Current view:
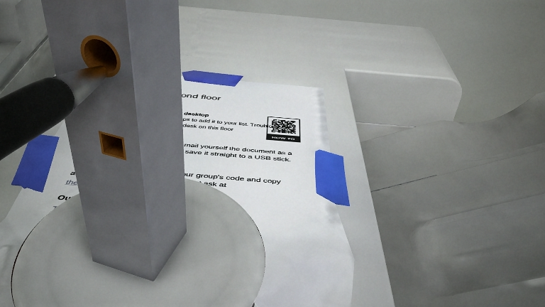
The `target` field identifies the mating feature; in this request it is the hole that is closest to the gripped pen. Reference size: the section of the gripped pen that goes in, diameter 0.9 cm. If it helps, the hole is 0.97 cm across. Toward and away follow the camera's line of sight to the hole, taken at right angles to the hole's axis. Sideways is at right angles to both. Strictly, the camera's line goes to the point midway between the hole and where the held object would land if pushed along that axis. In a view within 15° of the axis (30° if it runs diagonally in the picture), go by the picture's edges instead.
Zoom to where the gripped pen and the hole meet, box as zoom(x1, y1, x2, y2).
zoom(0, 40, 140, 180)
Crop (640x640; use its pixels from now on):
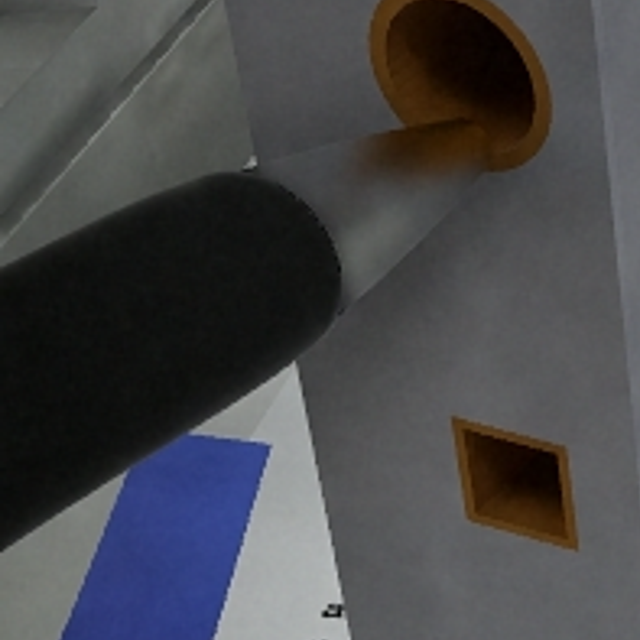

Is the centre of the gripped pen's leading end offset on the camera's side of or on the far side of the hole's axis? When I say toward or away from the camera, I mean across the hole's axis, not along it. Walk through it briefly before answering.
Leading end at [466, 145], hole at [459, 77]
Gap along the axis ≈ 0.3 mm
Pushed straight in, it lands at [469, 143]
Its miss has a component of 34.1 px away from the camera
Scale that way ≈ 12.52 px/mm
Offset = 34.1 / 12.52 = 2.7 mm
Answer: far side

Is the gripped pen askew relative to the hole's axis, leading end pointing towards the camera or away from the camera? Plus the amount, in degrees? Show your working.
If it were straight, the gripped pen would be seen about 45° from end-on
It's seen about 40° from end-on
Its rear end leans 45 - 40 = 5° towards the camera, so its leading end points away from the camera
Answer: 5 deg away

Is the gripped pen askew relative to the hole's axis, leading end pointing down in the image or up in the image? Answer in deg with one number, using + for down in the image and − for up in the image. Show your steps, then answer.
Leading end at [466, 145]
30 mm back along its center line: [103, 347]
If it were straight, that would be at [114, 410]
The difference has a component of 58.1 px up in the image
At about 22.01 px/mm, that's 58.1 / 22.01 = 2.6 mm
Its rear end leans asin(2.6 / 30) = 5° that way, so its leading end points down in the image
Answer: 5

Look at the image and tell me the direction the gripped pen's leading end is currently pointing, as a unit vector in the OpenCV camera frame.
[0.30, -0.45, 0.84]

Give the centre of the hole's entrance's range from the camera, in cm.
14.5 cm

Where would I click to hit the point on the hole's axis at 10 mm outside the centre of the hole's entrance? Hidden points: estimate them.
[354, 152]
